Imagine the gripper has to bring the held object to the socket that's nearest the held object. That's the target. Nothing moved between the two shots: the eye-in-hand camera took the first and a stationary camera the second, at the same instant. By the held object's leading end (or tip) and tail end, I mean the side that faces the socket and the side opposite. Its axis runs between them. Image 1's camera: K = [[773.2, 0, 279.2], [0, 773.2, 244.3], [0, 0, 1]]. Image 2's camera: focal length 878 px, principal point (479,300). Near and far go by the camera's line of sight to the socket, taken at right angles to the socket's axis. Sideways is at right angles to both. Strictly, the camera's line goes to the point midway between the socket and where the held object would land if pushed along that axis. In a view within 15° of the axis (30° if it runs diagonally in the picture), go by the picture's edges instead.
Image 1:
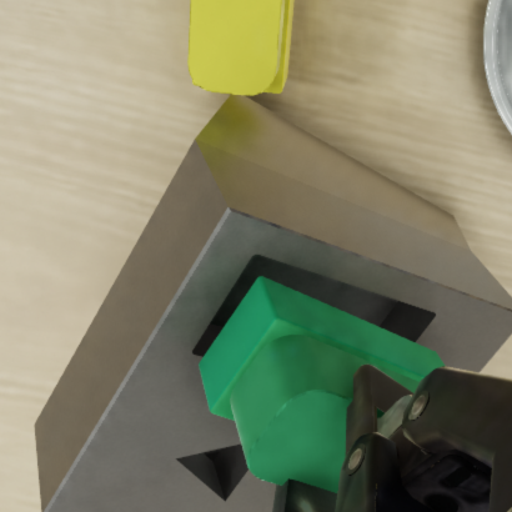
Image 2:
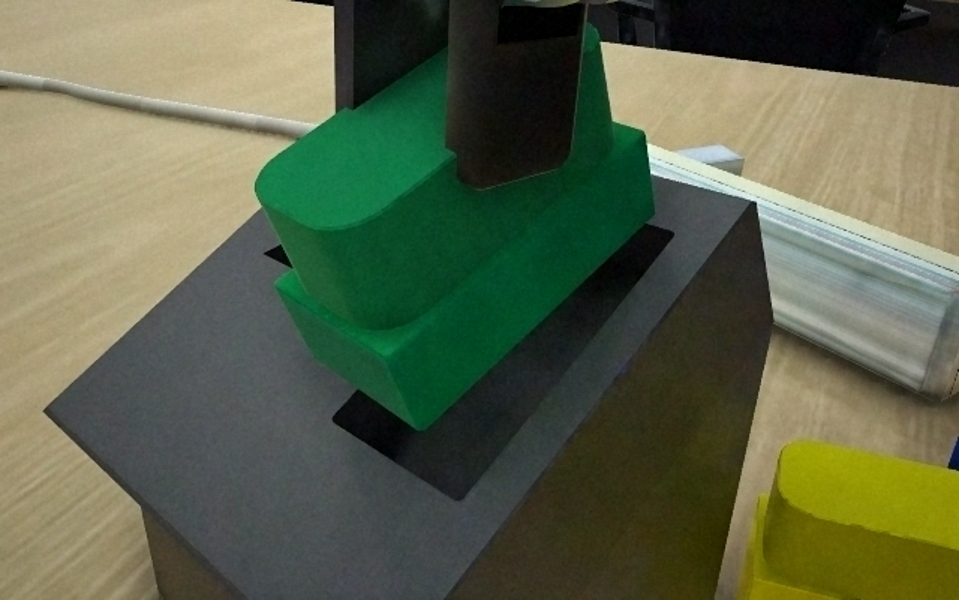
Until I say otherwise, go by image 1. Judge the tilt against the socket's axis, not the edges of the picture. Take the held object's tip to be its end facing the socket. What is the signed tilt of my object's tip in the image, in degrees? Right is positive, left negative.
2°

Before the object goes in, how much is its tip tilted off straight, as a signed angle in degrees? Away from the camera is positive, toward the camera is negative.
+6°

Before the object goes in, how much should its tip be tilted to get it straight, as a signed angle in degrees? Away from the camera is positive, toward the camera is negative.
-6°

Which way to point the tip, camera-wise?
Toward the camera.

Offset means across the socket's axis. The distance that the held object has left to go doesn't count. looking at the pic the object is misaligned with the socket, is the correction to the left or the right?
to the right

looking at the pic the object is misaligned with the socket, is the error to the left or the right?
to the left

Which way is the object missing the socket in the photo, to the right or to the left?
It's missing it to the left.

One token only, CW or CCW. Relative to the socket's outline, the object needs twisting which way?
CCW

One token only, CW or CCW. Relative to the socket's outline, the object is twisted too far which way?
CW

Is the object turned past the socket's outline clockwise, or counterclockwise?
clockwise
